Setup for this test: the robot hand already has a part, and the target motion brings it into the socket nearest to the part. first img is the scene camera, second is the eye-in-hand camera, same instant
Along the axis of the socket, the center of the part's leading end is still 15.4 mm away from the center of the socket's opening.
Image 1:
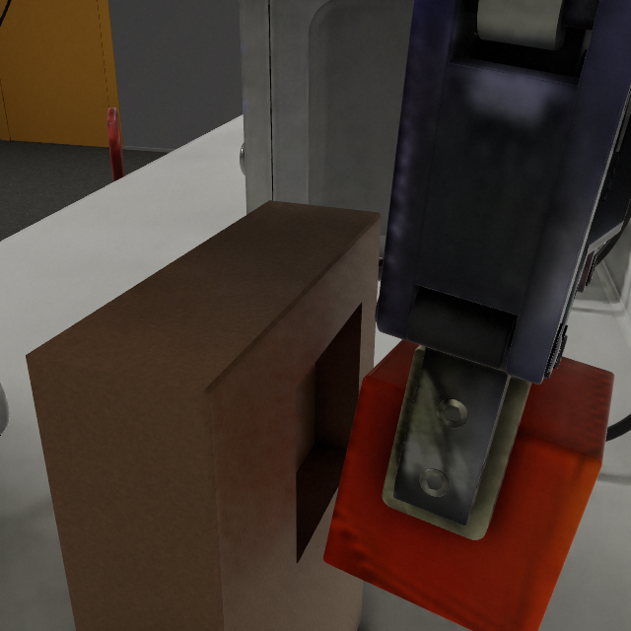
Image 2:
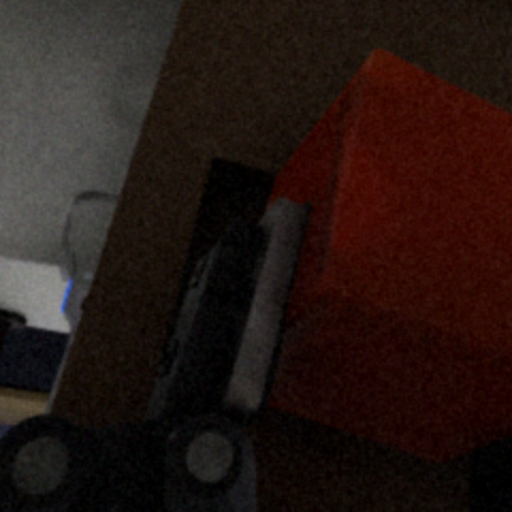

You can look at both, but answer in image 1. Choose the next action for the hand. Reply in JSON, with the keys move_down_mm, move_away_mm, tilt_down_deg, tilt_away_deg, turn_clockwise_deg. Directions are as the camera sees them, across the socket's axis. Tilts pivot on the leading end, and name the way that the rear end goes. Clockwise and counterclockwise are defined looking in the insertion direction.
{"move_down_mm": 1.7, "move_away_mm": 12.5, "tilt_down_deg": -9, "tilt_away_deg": 0, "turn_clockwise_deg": -6}
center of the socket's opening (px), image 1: [331, 425]
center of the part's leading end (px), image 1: [377, 429]
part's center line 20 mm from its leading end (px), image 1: [453, 458]
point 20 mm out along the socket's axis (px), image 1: [402, 440]
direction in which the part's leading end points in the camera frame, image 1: [-0.89, -0.30, 0.33]
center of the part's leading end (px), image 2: [352, 311]
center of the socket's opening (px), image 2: [296, 283]
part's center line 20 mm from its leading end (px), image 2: [398, 275]
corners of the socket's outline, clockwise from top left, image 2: [212, 155], [406, 209], [388, 423], [155, 378]
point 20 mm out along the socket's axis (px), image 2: [323, 257]
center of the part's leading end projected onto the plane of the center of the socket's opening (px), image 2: [328, 327]
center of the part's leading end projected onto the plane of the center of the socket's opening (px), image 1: [320, 417]
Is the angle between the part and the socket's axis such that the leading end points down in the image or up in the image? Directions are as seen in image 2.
down
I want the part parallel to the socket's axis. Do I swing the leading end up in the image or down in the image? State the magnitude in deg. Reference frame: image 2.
7 degrees up
